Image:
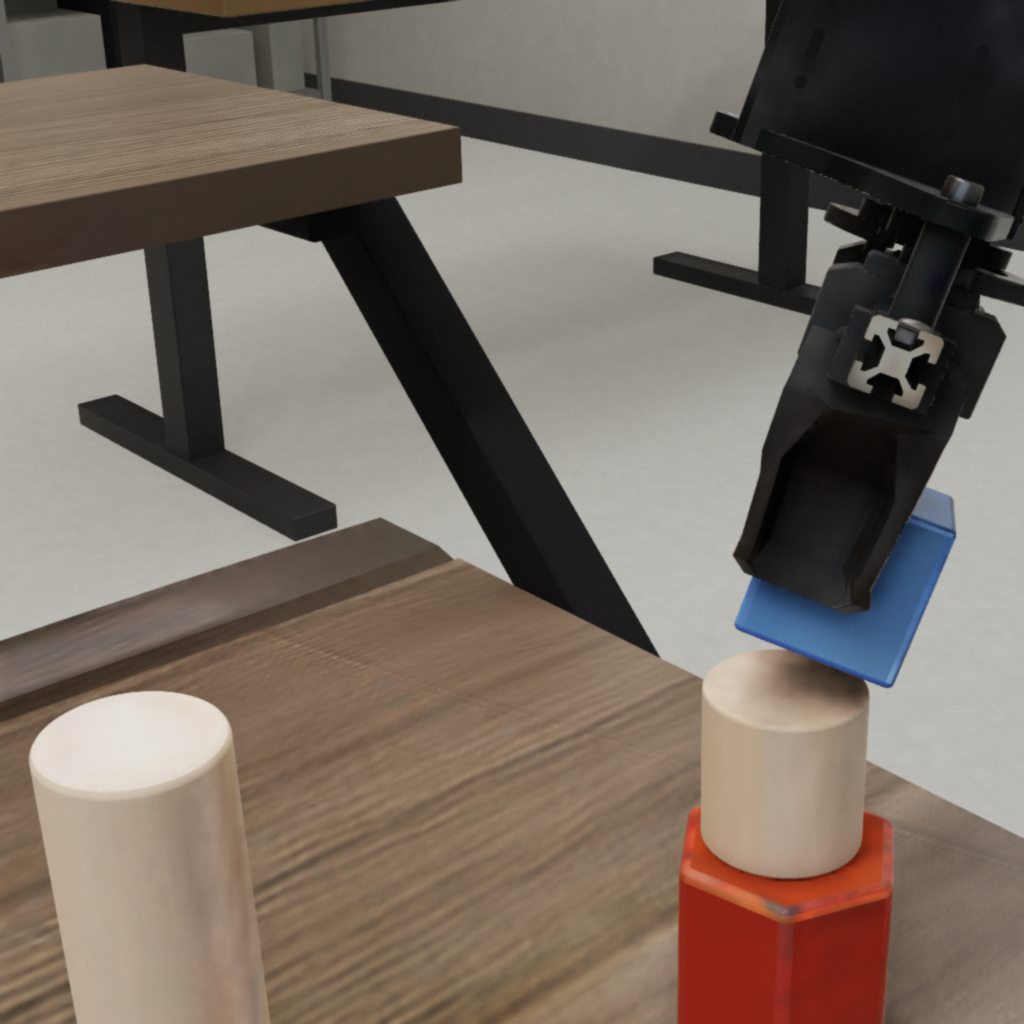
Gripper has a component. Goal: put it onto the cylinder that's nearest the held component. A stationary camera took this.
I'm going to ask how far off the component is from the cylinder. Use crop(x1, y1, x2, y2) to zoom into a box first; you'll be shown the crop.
crop(594, 360, 1024, 790)
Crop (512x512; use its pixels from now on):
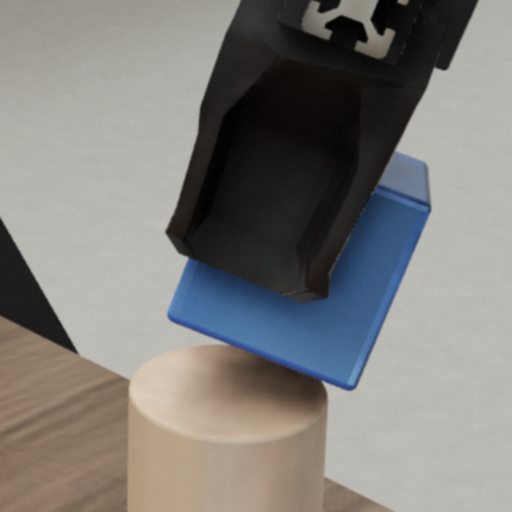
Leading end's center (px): x=264, y=328
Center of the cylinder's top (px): x=227, y=388
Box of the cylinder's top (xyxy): [128, 343, 327, 439]
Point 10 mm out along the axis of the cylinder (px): x=230, y=327
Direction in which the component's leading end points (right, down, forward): [-0.31, 0.91, 0.28]
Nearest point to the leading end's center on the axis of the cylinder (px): x=229, y=339
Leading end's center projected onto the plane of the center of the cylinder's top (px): x=262, y=377
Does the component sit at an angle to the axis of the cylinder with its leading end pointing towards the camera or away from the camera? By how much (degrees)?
Towards, 9.8°
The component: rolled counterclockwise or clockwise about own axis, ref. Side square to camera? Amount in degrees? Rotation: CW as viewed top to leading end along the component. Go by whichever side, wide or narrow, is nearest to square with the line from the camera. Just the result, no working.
Counterclockwise, 2.8°
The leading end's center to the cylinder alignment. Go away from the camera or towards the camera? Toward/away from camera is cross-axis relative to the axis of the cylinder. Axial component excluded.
Towards
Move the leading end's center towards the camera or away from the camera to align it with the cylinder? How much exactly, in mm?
Towards, 4 mm
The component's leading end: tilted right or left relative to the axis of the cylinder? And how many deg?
Left, 18.3°
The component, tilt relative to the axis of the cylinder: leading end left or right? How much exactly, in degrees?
Left, 18.3°
